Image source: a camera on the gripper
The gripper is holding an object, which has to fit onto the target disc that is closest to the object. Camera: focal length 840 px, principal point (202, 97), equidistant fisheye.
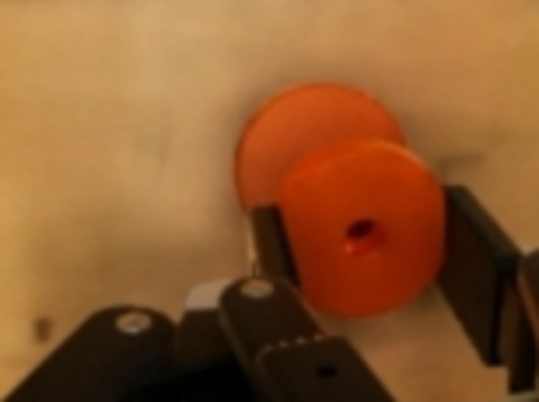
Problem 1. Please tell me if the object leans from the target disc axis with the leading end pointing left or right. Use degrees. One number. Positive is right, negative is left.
-1
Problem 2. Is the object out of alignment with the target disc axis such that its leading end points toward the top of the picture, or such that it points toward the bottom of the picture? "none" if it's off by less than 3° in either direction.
up
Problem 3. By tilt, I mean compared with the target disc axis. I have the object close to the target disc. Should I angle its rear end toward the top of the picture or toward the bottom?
Top
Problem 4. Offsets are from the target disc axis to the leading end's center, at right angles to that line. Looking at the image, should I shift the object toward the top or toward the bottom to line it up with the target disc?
Shift it toward the top of the image.
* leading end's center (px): (356, 221)
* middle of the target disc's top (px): (324, 173)
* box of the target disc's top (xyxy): [234, 83, 412, 260]
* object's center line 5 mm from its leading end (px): (360, 230)
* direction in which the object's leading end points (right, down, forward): [-0.02, -0.20, 0.98]
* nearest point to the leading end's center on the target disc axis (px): (327, 176)
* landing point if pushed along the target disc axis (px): (351, 217)
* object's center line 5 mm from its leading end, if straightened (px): (360, 226)
